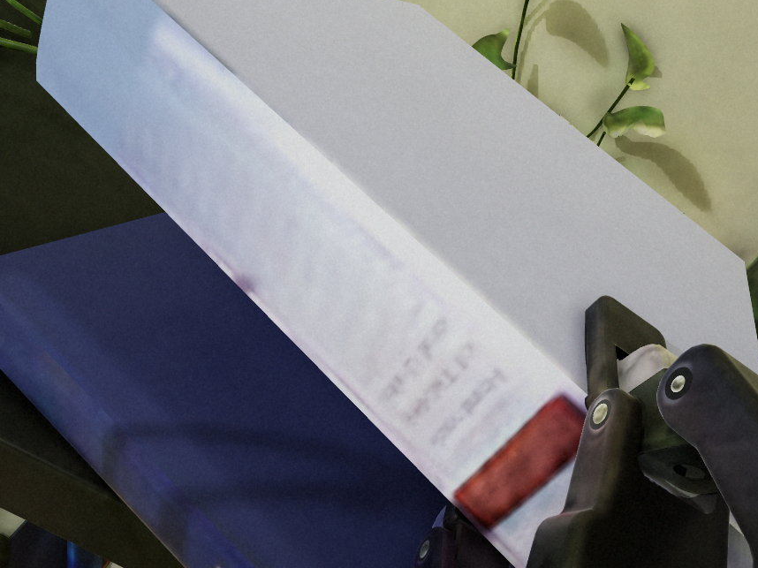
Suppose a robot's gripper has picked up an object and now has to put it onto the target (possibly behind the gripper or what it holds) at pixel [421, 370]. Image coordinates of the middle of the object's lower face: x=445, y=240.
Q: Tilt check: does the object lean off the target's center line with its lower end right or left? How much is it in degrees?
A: Left, 5 degrees
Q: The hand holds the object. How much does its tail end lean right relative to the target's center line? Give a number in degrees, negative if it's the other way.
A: 5
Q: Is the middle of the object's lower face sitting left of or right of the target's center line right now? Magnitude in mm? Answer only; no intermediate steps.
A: Left, 20.2 mm
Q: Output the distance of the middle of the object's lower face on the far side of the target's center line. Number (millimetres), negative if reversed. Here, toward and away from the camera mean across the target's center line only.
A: 25.0
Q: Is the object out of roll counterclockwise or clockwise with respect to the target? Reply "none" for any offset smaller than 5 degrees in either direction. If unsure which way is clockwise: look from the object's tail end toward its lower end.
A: none
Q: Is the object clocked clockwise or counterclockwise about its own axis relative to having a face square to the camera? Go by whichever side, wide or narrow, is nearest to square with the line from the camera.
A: Clockwise
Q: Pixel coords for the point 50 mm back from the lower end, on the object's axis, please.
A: x=510, y=149
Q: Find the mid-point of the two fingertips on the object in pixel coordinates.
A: x=555, y=371
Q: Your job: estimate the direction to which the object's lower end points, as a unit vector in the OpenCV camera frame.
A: [-0.52, 0.72, 0.46]
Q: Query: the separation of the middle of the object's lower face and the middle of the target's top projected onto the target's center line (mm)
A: 46.8 mm
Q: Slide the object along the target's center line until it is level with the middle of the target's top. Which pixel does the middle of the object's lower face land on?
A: x=401, y=315
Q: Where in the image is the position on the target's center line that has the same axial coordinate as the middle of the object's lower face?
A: x=471, y=292
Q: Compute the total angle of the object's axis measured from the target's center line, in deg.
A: 5 degrees
